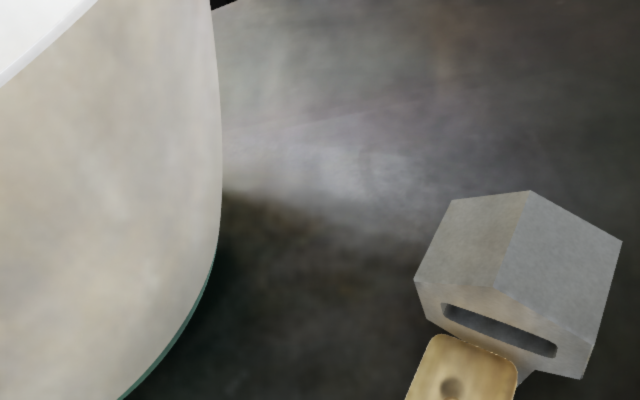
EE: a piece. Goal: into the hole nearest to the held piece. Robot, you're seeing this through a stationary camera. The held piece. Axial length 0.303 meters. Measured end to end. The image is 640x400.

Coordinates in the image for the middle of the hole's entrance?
[495, 329]

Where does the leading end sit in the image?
[476, 348]

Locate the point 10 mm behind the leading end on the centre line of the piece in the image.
[464, 381]

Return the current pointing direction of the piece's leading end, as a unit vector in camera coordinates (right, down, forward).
[0.48, -0.77, 0.42]

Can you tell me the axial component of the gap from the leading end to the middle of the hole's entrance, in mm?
1.0 mm

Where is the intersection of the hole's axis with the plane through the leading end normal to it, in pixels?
[494, 333]

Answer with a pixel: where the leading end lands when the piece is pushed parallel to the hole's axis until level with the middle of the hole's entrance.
[477, 345]

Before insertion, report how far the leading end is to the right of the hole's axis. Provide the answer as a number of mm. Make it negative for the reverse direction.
-2.8

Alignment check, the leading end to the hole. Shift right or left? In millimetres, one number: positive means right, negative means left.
2.8

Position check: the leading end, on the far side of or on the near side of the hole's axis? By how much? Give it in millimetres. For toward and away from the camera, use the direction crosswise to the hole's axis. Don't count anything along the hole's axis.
far side, 18.3 mm

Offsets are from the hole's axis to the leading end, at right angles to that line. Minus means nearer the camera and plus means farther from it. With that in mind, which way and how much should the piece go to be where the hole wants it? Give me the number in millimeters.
-18.3 mm
